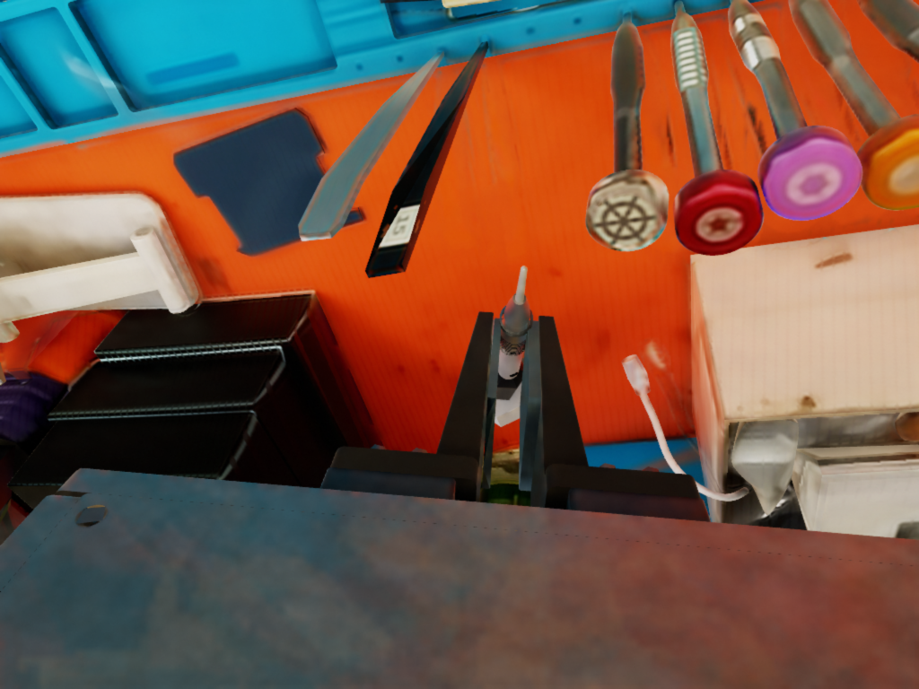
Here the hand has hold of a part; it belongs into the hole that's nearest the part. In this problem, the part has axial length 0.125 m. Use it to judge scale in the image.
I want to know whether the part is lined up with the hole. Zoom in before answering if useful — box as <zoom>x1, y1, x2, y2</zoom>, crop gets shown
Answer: <zoom>450, 310, 550, 410</zoom>
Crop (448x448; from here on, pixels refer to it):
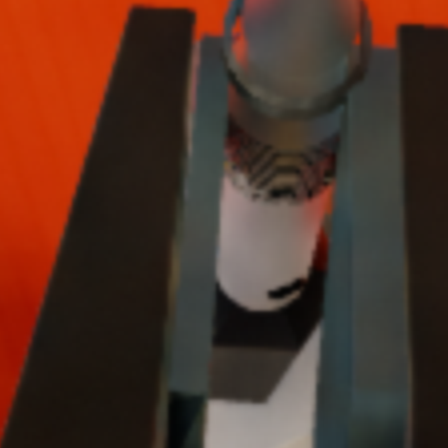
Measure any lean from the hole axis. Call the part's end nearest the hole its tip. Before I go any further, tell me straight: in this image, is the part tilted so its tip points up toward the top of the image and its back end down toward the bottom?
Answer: Yes
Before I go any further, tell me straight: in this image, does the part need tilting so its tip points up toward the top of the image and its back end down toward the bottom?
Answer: No
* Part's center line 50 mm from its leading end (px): [278, 158]
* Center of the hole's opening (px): [221, 313]
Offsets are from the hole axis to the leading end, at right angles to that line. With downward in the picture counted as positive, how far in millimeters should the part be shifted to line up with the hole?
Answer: +3 mm
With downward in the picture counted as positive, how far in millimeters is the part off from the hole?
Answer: -3 mm
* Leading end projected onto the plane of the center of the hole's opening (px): [261, 284]
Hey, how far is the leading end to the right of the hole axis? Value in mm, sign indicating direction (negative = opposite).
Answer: 4
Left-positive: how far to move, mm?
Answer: 4 mm
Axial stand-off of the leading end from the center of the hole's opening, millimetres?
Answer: Unclear when looking along the axis: about 0 to 8 mm. A look from the side would help.
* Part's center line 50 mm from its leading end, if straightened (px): [215, 114]
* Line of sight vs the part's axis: 10°
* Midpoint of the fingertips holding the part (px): [279, 228]
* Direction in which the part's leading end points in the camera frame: [0.05, 0.21, 0.98]
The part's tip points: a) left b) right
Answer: a
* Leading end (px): [260, 277]
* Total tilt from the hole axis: 6°
